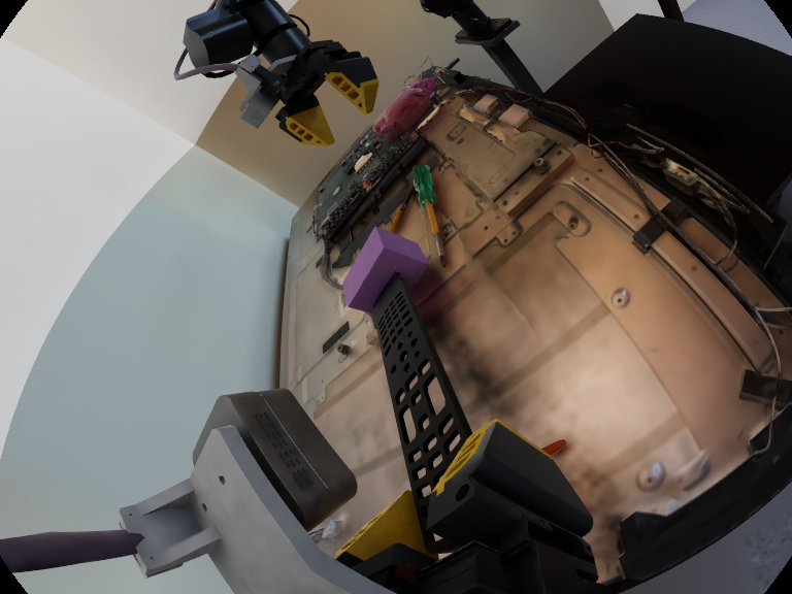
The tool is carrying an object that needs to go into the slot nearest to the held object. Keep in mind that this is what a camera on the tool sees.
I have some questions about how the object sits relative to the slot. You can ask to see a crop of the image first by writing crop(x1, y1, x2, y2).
crop(280, 210, 500, 430)
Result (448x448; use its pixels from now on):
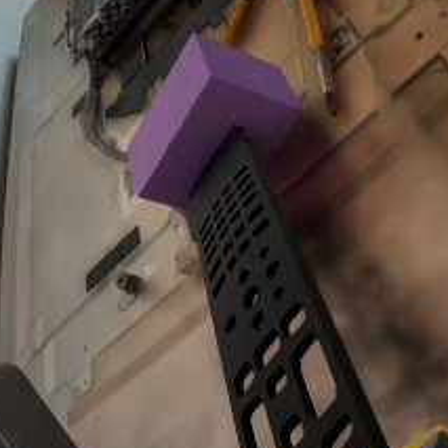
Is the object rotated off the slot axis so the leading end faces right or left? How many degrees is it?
1° right
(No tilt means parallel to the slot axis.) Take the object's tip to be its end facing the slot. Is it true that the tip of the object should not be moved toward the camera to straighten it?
No
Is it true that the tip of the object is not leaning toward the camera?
Yes
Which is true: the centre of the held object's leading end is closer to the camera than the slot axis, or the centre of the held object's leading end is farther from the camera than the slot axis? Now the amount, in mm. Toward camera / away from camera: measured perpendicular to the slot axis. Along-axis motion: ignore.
2 mm farther
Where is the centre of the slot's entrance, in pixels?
(215, 163)
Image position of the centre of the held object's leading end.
(216, 167)
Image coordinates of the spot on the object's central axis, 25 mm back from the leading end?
(223, 190)
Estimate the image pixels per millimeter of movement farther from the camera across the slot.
1.5
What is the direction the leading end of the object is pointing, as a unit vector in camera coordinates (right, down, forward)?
[-0.16, -0.44, 0.88]
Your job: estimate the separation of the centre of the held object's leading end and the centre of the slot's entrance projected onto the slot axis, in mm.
2
